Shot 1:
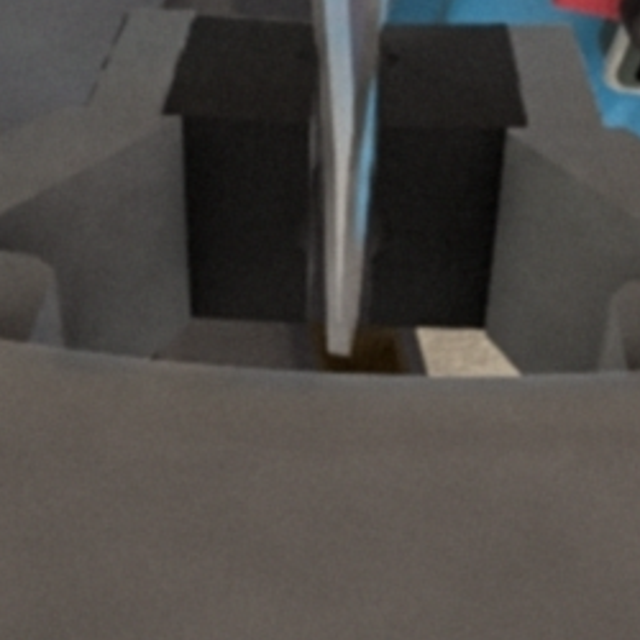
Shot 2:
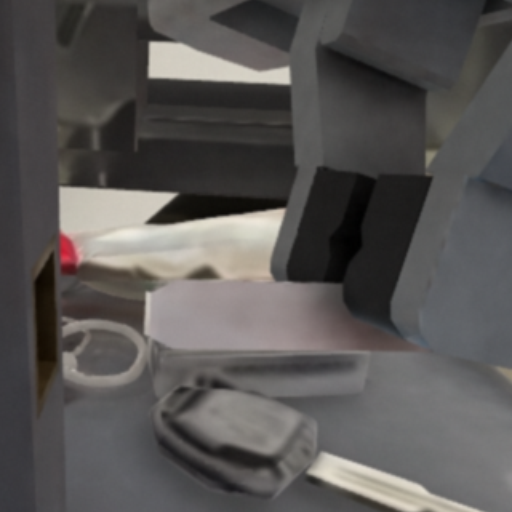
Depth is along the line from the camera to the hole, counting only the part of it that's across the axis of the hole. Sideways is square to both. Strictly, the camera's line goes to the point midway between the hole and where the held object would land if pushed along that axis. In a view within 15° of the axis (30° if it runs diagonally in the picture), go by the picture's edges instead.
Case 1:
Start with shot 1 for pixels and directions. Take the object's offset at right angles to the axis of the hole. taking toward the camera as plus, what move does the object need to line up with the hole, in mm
-4.3 mm
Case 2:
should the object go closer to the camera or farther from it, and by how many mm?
farther from the camera, 4.3 mm
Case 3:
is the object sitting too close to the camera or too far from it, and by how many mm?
too close to the camera, 4.3 mm
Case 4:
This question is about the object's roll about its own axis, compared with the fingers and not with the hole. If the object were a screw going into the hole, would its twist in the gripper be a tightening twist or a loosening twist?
It would be a tightening twist of 7 degrees.
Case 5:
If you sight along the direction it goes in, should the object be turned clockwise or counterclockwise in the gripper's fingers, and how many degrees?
Counterclockwise, 7 degrees
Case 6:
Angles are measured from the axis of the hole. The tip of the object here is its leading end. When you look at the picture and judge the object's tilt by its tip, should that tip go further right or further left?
The tip should go further left.
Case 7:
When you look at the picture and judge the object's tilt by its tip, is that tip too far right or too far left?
The tip is too far right.
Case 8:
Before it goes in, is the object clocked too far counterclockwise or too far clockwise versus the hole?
clockwise
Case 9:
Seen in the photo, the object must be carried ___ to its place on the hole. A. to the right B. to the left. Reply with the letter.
A
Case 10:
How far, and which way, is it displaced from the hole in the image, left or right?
5.9 mm left
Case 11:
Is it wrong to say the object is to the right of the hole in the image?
Yes
